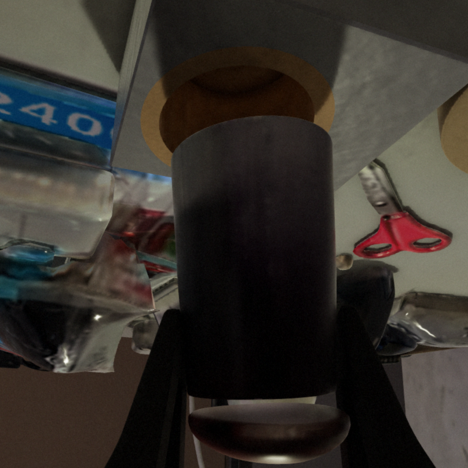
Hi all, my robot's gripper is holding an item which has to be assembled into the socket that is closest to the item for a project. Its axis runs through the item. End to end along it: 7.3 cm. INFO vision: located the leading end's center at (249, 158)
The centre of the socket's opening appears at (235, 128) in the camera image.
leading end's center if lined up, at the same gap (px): (234, 169)
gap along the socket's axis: 13 mm
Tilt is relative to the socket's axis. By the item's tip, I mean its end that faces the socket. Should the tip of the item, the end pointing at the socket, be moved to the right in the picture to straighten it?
Yes
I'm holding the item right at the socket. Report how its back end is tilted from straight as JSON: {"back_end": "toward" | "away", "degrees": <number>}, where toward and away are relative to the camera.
{"back_end": "away", "degrees": 9}
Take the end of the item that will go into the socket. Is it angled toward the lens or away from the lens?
Toward the lens
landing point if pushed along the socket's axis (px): (249, 115)
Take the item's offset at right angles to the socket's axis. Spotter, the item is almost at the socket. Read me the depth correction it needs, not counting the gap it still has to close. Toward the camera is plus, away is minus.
-6 mm
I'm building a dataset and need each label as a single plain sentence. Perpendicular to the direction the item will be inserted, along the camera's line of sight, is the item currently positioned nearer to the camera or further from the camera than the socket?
It is positioned nearer to the camera.
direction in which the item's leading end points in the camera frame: [-0.04, -0.99, 0.16]
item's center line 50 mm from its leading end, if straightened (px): (246, 353)
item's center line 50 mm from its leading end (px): (258, 355)
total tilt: 9 degrees
